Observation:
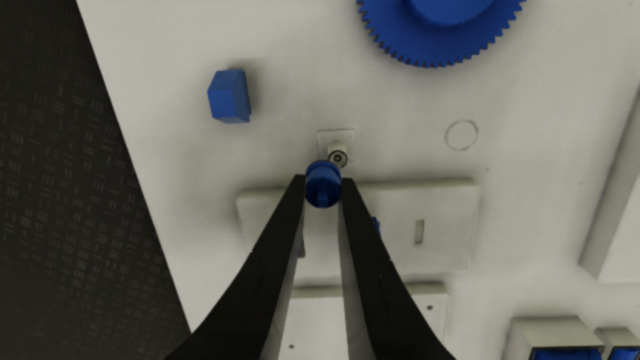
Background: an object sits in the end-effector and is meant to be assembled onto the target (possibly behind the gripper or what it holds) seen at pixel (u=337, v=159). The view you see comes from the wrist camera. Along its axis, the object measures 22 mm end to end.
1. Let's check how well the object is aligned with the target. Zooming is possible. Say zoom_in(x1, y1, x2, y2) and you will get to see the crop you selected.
zoom_in(260, 120, 360, 220)
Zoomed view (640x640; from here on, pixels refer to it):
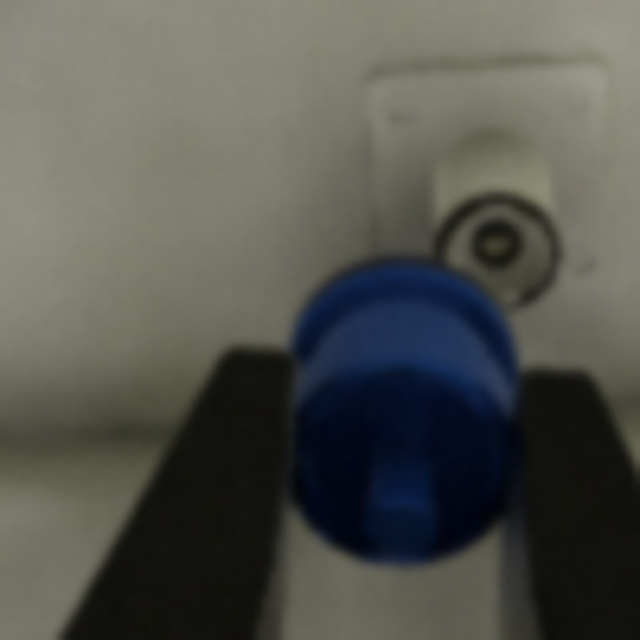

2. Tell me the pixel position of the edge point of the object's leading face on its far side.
(405,460)

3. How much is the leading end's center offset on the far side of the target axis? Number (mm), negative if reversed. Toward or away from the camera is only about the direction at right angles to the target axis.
4.4

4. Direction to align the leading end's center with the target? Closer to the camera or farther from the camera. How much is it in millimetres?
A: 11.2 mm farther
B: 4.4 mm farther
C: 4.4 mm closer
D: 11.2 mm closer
C

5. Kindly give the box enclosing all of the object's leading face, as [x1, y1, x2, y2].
[287, 250, 517, 460]

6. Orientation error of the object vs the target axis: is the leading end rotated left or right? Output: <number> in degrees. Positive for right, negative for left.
-0.7

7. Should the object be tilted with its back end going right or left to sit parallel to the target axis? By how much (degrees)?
0.7 degrees left

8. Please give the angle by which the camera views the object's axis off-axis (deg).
24.6

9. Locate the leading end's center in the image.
(402,358)

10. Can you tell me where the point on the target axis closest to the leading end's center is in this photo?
(500,292)

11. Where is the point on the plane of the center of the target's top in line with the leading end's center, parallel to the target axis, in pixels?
(404,318)

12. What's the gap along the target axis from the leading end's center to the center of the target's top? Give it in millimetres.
6.8 mm

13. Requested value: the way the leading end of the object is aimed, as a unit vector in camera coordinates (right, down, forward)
[0.01, -0.43, 0.90]

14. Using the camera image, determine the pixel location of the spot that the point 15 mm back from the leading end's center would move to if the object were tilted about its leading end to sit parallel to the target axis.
(398,462)
